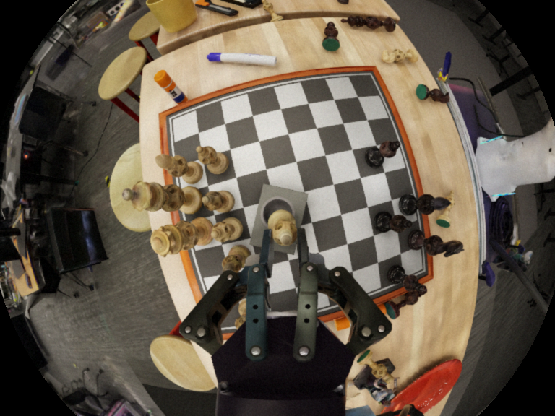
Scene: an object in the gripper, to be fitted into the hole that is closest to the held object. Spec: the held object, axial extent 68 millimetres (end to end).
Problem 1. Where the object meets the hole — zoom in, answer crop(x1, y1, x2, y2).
crop(240, 170, 340, 270)
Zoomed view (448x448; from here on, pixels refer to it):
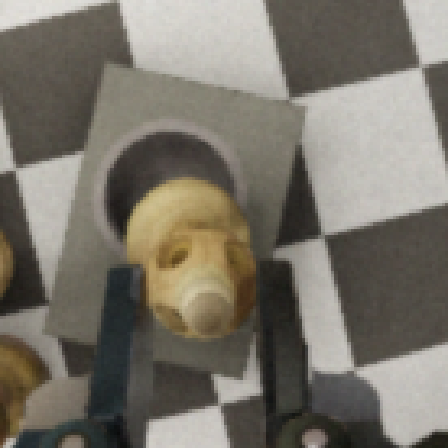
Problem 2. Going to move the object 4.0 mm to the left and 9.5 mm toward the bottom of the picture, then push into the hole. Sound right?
No. That move goes the wrong way. Swing the object's tail end 4° to the left and 8° toward the top of the picture, pivoting on its leading end. Move the object 4.0 mm to the left and 9.5 mm toward the top of the picture. Then guide it straight in.
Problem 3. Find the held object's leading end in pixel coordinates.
(186, 238)
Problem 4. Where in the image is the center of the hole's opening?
(169, 197)
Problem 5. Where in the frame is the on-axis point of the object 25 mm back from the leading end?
(194, 261)
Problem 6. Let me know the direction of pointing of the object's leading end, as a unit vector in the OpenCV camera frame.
[-0.05, -0.12, 0.99]
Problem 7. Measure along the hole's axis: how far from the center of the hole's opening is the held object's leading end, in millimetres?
Hard to tell when looking along the axis: probably 0 to 15 mm. A side view would help.
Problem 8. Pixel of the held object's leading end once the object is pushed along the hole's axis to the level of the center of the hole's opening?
(186, 237)
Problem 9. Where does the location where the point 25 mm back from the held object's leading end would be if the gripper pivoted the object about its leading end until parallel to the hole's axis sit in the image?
(186, 246)
